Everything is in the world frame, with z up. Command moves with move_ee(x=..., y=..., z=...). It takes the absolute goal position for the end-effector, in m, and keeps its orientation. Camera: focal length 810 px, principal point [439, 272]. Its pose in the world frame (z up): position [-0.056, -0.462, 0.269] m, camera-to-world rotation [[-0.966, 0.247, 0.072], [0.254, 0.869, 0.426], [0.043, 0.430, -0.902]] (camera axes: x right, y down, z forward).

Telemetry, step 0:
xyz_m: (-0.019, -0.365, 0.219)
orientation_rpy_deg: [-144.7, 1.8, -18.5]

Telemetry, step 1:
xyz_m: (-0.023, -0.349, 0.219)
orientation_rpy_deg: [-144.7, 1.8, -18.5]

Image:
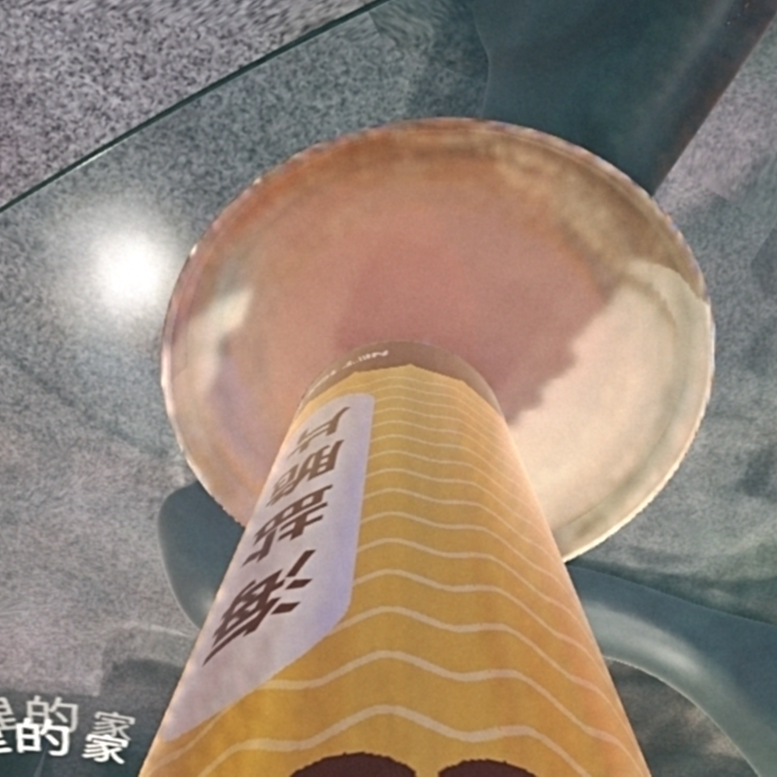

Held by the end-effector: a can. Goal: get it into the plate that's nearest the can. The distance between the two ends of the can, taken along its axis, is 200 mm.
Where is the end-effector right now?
(-0.023, -0.349, 0.219)
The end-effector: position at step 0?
(-0.019, -0.365, 0.219)
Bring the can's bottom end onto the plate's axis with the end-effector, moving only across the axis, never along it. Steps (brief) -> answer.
Now at (-0.023, -0.349, 0.219)
Move by (-0.013, 0.008, 0.000)
x: -0.023 - 0.013 = -0.036
y: -0.349 + 0.008 = -0.341
z: 0.219 + 0.000 = 0.219
Answer: move_ee(x=-0.036, y=-0.341, z=0.219)
